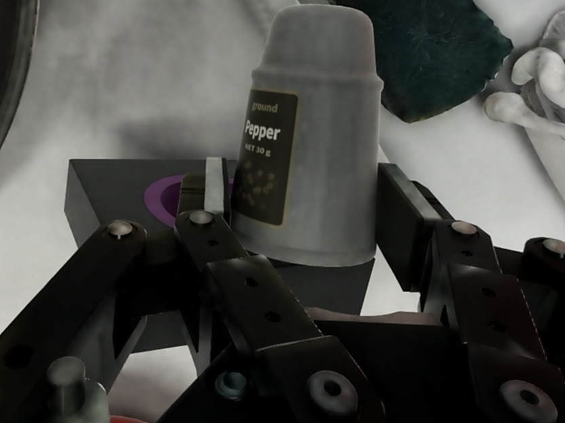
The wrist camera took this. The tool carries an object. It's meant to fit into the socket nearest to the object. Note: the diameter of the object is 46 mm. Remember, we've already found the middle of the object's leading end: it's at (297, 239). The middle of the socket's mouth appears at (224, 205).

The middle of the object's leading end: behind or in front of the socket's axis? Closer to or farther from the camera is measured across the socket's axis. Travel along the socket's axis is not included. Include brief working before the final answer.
Leading end at (297, 239), socket at (224, 205)
Gap along the axis ≈ 5.7 mm
Pushed straight in, it lands at (294, 255)
Its miss has a component of 32.0 px toward the viewer
Scale that way ≈ 1.28 px/mm
Offset = 32.0 / 1.28 = 25.0 mm
So: in front
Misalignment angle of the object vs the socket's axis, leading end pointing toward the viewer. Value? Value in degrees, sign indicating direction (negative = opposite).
9
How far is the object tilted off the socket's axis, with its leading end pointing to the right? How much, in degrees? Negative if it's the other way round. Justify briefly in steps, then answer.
Leading end at (297, 239)
50 mm back along its center line: (315, 78)
If it were straight, that would be at (333, 82)
The difference has a component of 16.8 px to the left
At about 3.49 px/mm, that's 16.8 / 3.49 = 4.8 mm
Its rear end leans asin(4.8 / 50) = 6° that way, so its leading end points to the right
So: 6
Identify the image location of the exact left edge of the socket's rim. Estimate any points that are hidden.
(162, 191)
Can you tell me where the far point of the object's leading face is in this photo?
(297, 219)
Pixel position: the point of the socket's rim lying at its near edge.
(213, 233)
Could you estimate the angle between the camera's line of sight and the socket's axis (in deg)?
66°
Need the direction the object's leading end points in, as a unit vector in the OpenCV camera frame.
[-0.09, 0.99, 0.08]
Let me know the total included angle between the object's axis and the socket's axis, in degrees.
11°
